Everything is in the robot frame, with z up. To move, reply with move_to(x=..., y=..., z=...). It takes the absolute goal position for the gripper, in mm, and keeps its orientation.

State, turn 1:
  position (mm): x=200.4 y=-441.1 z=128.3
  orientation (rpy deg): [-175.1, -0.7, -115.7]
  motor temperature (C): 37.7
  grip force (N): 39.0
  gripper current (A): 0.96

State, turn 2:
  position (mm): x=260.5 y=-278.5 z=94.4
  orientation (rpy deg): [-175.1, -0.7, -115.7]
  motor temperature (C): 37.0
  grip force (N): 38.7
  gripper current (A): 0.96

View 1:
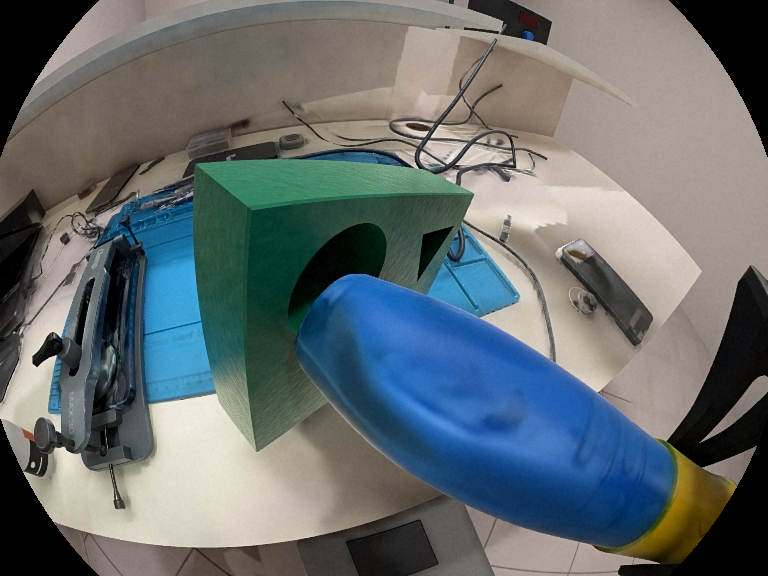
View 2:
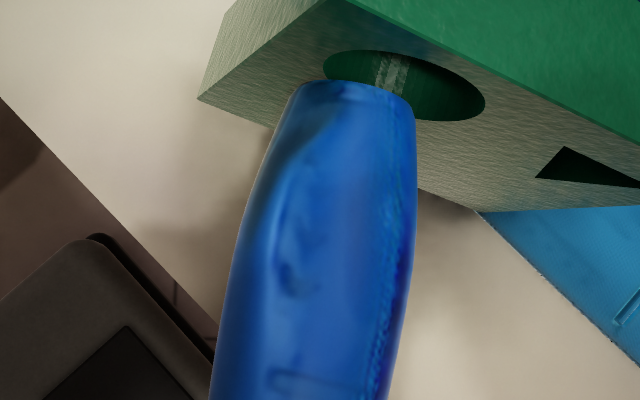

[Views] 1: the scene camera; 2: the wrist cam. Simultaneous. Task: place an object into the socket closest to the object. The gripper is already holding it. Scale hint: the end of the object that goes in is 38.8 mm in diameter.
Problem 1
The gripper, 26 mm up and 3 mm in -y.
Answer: move_to(x=260.5, y=-281.5, z=120.4)
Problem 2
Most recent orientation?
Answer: [-175.1, -0.7, -115.7]
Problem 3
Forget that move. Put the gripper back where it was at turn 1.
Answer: move_to(x=200.4, y=-441.1, z=128.3)
